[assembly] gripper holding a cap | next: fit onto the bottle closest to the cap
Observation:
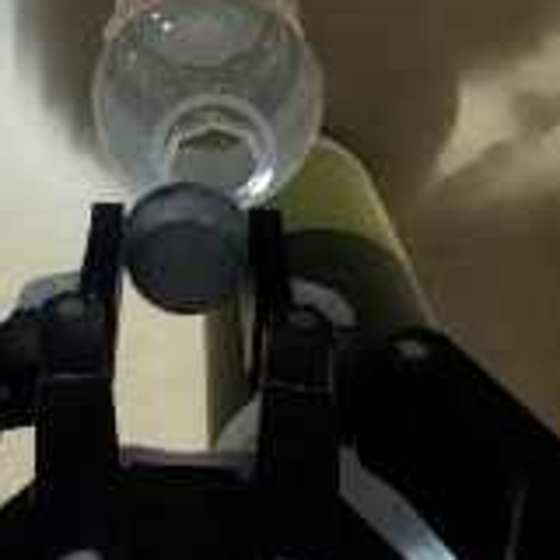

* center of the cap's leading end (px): (186, 240)
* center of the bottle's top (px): (214, 170)
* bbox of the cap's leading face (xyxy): [121, 181, 252, 294]
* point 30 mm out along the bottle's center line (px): (218, 230)
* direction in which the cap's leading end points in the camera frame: [0.03, -0.51, 0.86]
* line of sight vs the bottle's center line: 24°
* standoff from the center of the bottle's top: 15.4 mm
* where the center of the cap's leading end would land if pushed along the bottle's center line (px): (187, 209)
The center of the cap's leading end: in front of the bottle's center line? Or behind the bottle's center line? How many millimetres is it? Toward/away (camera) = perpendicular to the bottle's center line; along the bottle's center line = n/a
behind, 10.0 mm
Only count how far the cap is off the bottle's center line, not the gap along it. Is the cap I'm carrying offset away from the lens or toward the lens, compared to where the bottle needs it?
It's offset away from the lens.
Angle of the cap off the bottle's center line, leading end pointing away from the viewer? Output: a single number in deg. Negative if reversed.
-4
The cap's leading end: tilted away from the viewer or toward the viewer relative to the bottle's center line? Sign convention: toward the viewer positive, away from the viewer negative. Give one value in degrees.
4
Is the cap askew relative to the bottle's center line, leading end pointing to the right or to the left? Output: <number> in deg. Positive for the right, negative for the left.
1
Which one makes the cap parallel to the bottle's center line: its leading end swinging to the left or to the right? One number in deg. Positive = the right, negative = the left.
-1
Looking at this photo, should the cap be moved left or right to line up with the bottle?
It should be moved right.
